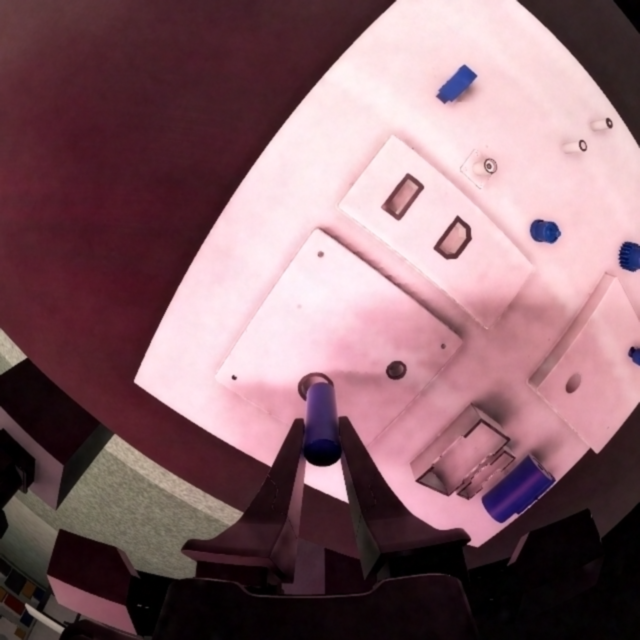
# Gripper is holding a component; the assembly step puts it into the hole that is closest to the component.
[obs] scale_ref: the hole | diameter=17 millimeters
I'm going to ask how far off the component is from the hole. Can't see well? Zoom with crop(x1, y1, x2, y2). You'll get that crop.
crop(230, 320, 400, 490)
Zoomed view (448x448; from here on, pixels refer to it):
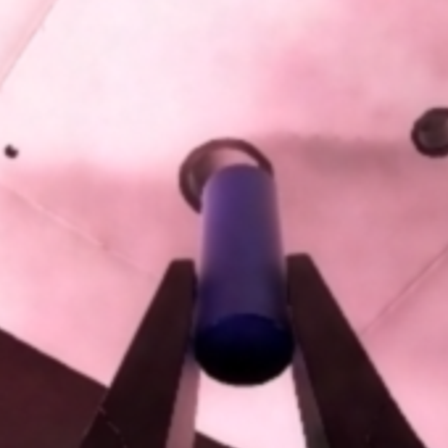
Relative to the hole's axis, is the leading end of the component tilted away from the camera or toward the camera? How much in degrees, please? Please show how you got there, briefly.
Leading end at x=241, y=196
30 mm back along its center line: x=242, y=281
If it were straight, that would be at x=241, y=283
The difference has a component of 2.0 px toward the camera
At about 4.4 px/mm, that's 2.0 / 4.4 = 0.5 mm
Its rear end leans asin(0.5 / 30) = 1° that way, so its leading end points away from the camera
=> Away, 1°
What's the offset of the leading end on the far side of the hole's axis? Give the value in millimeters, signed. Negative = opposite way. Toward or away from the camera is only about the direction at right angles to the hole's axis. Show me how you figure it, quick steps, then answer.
Leading end at x=241, y=196, hole at x=226, y=181
Gap along the axis ≈ 16.8 mm
Pushed straight in, it lands at x=241, y=157
Its miss has a component of 24.1 px toward the camera
Scale that way ≈ 3.8 px/mm
Offset = 24.1 / 3.8 = 6.3 mm
=> -6.3
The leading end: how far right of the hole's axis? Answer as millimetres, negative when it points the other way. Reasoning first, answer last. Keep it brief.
Leading end at x=241, y=196, hole at x=226, y=181
Gap along the axis ≈ 16.8 mm
Pushed straight in, it lands at x=241, y=157
Its miss has a component of 14.4 px right
Scale that way ≈ 4.4 px/mm
Offset = 14.4 / 4.4 = 3.3 mm
=> 3.3
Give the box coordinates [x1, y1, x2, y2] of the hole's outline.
[189, 148, 263, 212]
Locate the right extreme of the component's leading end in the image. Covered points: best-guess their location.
x=279, y=196
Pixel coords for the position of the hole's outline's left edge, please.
x=188, y=180
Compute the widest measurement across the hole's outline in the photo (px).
75 px
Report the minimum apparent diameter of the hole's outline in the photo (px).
64 px
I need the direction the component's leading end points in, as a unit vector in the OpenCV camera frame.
[0.00, -0.30, 0.95]
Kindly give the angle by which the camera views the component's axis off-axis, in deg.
31°
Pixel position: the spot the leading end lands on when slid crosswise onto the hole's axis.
x=225, y=221
